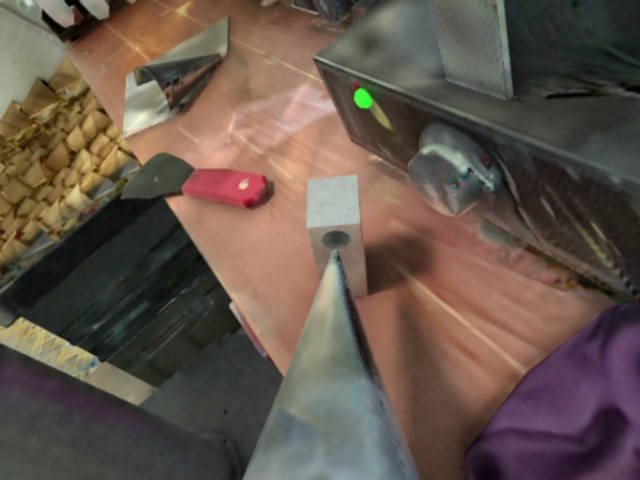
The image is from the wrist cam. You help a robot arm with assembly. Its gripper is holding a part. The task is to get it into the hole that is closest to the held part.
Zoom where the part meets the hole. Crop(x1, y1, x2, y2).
crop(270, 200, 410, 340)
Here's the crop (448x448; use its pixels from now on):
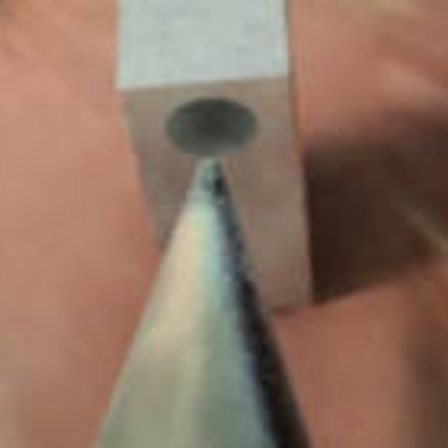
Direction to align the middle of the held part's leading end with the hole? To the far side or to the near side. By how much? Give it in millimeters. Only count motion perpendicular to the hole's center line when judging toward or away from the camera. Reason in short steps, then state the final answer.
Leading end at (210, 160), hole at (211, 128)
Gap along the axis ≈ 2.9 mm
Pushed straight in, it lands at (209, 147)
Its miss has a component of 18.5 px to the far side
Scale that way ≈ 3.57 px/mm
Offset = 18.5 / 3.57 = 5.2 mm
Answer: 5.2 mm to the near side
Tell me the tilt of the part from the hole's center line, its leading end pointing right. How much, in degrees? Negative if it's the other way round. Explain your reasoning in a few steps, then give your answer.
Leading end at (210, 160)
50 mm back along its center line: (206, 379)
If it were straight, that would be at (216, 421)
The difference has a component of 8.3 px left
At about 6.69 px/mm, that's 8.3 / 6.69 = 1.2 mm
Its tail end leans asin(1.2 / 50) = 1° that way, so its leading end points right
Answer: 1
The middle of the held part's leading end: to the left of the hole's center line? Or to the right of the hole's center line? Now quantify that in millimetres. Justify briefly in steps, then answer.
Leading end at (210, 160), hole at (211, 128)
Gap along the axis ≈ 2.9 mm
Pushed straight in, it lands at (209, 147)
Its miss has a component of 2.6 px left
Scale that way ≈ 5.76 px/mm
Offset = 2.6 / 5.76 = 0.5 mm
Answer: 0.5 mm left
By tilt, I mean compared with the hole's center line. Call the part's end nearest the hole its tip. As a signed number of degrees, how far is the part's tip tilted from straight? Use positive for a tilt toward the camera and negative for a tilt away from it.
-12°
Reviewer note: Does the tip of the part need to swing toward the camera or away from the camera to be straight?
The tip needs to swing 12° toward the camera.
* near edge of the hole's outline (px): (211, 98)
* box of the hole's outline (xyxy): [164, 98, 258, 157]
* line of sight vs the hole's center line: 51 degrees
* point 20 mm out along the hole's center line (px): (214, 223)
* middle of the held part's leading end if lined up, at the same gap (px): (212, 141)
